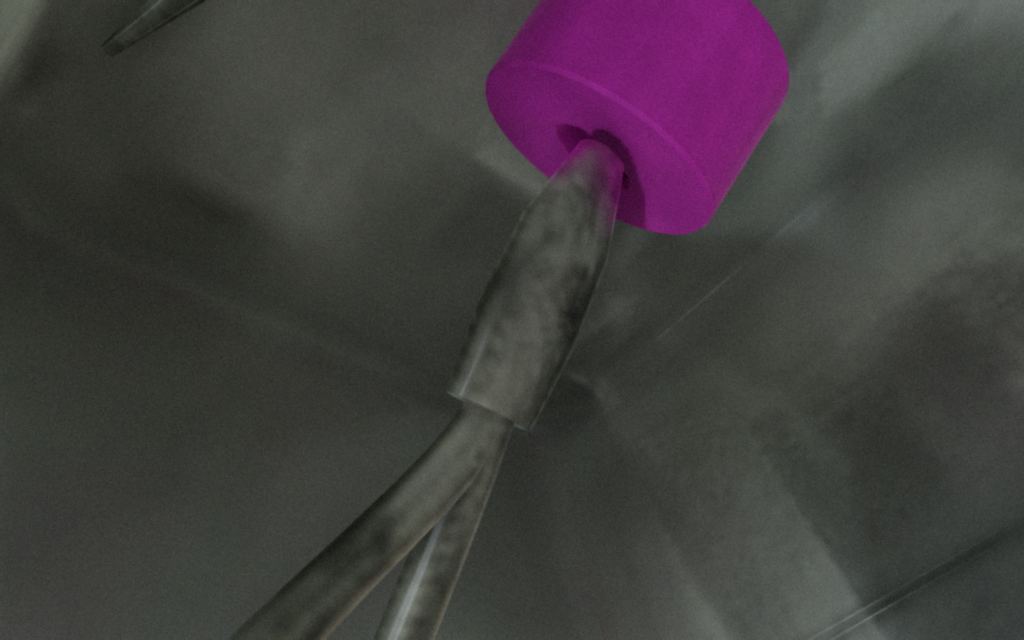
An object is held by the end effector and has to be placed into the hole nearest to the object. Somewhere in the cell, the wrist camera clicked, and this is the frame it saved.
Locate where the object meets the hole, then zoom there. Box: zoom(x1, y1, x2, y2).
zoom(230, 20, 740, 530)
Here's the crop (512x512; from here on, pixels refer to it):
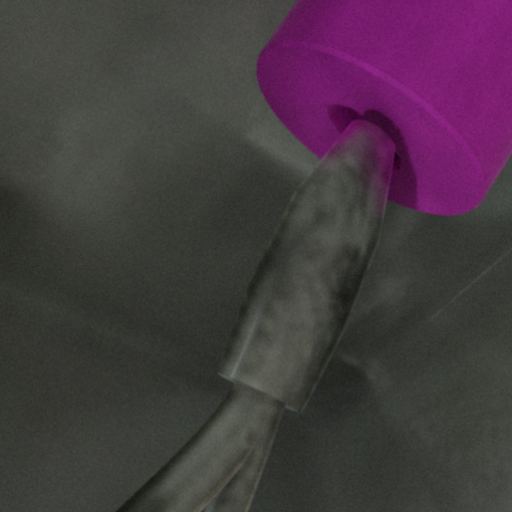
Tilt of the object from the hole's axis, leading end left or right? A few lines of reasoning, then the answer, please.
Leading end at (374, 135)
30 mm back along its center line: (276, 358)
If it were straight, that would be at (239, 339)
The difference has a component of 40.5 px right
At about 8.59 px/mm, that's 40.5 / 8.59 = 4.7 mm
Its back end leans asin(4.7 / 30) = 9° that way, so its leading end points left
So: Left
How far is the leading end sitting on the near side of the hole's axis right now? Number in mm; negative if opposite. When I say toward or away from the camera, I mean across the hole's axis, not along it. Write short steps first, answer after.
Leading end at (374, 135), hole at (364, 138)
Gap along the axis ≈ 2.9 mm
Pushed straight in, it lands at (386, 117)
Its miss has a component of 29.8 px to the near side
Scale that way ≈ 3.11 px/mm
Offset = 29.8 / 3.11 = 9.6 mm
So: 9.6
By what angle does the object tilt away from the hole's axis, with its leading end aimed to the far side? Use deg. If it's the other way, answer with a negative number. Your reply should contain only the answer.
3
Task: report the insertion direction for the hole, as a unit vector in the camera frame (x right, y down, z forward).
[0.54, -0.83, 0.15]
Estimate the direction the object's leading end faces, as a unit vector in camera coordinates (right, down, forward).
[0.40, -0.90, 0.19]
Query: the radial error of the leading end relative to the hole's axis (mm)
9.6 mm
